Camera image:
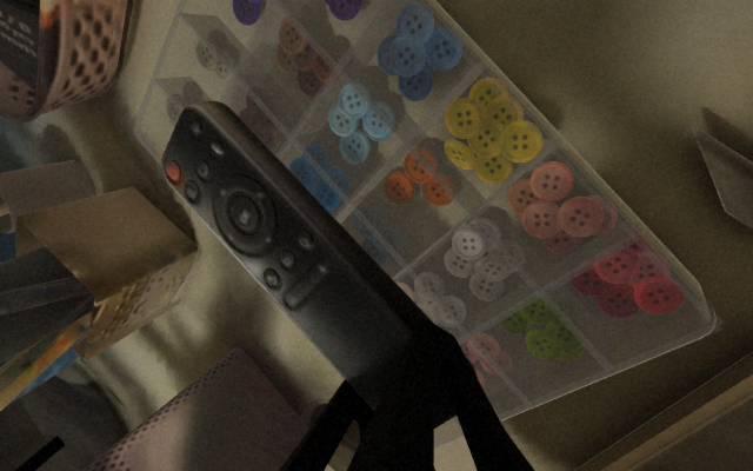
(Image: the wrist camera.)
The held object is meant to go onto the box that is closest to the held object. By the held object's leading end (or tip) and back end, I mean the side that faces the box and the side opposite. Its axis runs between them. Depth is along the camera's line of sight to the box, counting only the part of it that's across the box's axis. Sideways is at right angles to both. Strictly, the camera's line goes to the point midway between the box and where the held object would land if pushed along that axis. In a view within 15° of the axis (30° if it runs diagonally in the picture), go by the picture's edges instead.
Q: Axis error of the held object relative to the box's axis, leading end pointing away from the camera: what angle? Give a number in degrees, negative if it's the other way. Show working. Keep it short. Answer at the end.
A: Leading end at (322, 261)
10 mm back along its center line: (307, 271)
If it were straight, that would be at (306, 272)
The difference has a component of 1.2 px nearer to the camera
At about 1.99 px/mm, that's 1.2 / 1.99 = 0.6 mm
Its back end leans asin(0.6 / 10) = 3° that way, so its leading end points further from the camera
Final answer: 3
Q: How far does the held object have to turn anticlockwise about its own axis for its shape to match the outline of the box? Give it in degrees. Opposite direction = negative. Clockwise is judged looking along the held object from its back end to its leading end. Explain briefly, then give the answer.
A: Across its leading end, its midline runs from (200, 131) to (450, 398)
Matched to the box, that would run from (203, 126) to (445, 401)
So it's rolled about 2° anticlockwise
Final answer: -2
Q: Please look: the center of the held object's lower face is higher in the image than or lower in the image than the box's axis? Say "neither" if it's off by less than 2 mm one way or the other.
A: lower
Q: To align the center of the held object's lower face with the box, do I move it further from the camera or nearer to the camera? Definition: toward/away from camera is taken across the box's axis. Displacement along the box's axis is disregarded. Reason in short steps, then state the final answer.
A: Leading end at (322, 261), box at (347, 204)
Gap along the axis ≈ 4.1 mm
Pushed straight on, it lands at (328, 256)
Its miss has a component of 45.3 px further from the camera
Scale that way ≈ 2.09 px/mm
Offset = 45.3 / 2.09 = 21.7 mm
Final answer: nearer
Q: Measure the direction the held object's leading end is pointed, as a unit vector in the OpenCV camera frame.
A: [0.42, -0.32, 0.85]
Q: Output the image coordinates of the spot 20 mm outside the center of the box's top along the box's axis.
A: (315, 222)
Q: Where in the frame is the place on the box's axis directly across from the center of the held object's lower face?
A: (341, 207)
